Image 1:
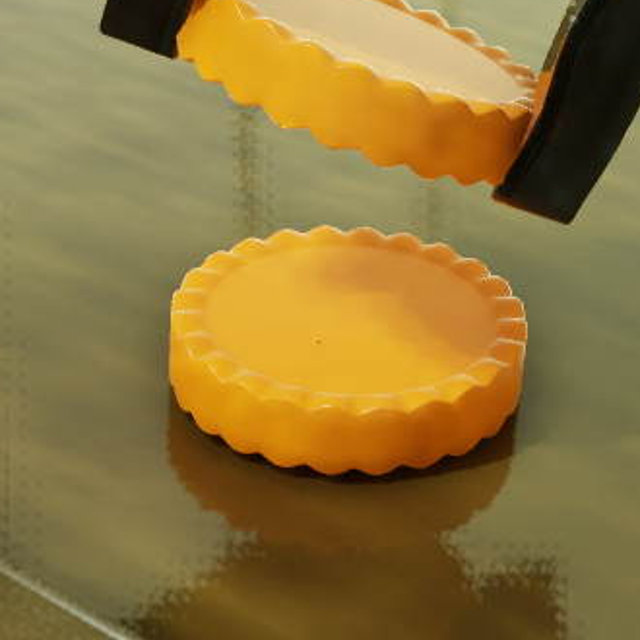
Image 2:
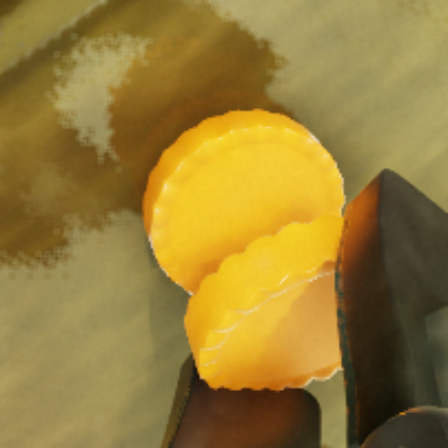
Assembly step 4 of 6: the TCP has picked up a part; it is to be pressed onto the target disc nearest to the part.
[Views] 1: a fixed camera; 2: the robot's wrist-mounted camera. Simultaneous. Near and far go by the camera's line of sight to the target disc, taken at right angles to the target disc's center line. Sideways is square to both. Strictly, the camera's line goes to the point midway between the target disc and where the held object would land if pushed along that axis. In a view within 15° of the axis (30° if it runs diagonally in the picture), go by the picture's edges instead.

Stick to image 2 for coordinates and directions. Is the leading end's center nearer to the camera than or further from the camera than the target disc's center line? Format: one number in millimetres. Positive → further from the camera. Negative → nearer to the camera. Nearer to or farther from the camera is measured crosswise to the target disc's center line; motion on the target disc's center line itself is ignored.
-1
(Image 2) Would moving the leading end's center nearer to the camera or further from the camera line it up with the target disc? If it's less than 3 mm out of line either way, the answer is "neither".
neither
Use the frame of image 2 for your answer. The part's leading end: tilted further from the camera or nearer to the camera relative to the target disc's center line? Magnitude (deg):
Nearer, 18°
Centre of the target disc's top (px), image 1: [351, 308]
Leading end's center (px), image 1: [349, 100]
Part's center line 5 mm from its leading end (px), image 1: [371, 47]
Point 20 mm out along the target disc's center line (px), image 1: [365, 105]
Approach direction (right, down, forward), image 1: [-0.10, 0.91, 0.40]
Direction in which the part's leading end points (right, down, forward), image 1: [-0.39, 0.89, 0.22]
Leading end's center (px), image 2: [301, 289]
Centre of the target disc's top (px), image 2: [253, 220]
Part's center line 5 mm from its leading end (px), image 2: [314, 321]
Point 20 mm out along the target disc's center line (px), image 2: [300, 296]
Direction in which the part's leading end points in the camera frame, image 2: [-0.35, -0.77, 0.53]
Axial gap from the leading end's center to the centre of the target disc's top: 21 mm
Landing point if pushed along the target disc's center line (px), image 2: [252, 212]
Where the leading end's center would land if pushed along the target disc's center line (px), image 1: [335, 311]
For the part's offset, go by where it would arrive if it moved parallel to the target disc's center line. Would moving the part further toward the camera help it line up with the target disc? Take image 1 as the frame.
No
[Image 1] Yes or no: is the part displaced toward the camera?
Yes
